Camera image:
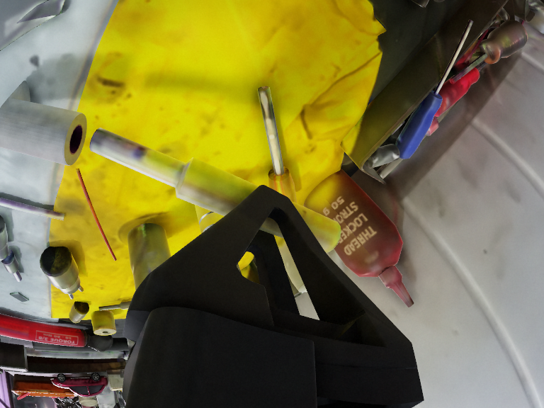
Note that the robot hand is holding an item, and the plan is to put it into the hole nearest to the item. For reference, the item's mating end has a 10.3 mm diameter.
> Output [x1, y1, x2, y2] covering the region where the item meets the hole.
[30, 50, 200, 220]
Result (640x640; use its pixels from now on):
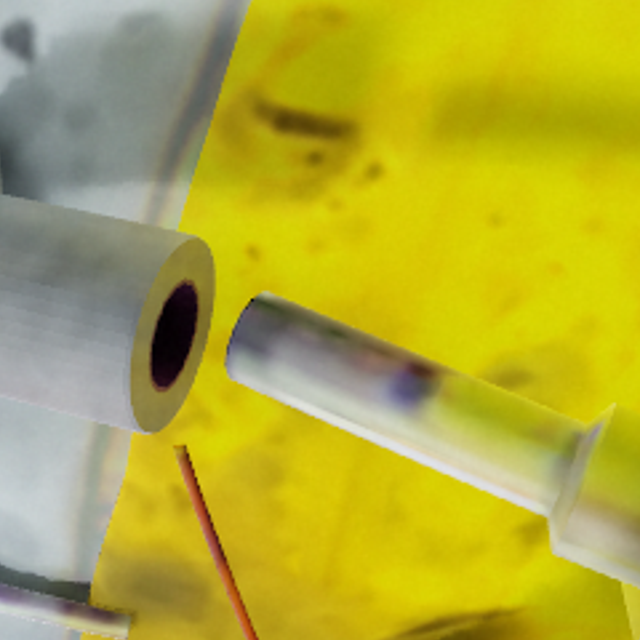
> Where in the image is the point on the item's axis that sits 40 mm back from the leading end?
(574, 473)
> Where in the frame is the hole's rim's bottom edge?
(161, 389)
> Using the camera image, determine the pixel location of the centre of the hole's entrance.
(174, 336)
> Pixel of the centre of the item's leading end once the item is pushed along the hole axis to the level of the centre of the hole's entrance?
(187, 318)
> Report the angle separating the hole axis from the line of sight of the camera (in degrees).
67°
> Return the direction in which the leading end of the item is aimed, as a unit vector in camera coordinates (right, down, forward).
[-0.84, -0.36, -0.40]
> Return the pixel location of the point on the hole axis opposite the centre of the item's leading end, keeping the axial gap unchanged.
(233, 350)
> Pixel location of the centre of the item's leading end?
(244, 333)
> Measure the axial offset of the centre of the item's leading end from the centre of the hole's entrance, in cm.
0.74 cm
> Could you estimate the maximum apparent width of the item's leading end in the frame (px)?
95 px
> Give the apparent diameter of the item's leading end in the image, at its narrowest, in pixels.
29 px
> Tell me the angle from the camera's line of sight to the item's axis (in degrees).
71°
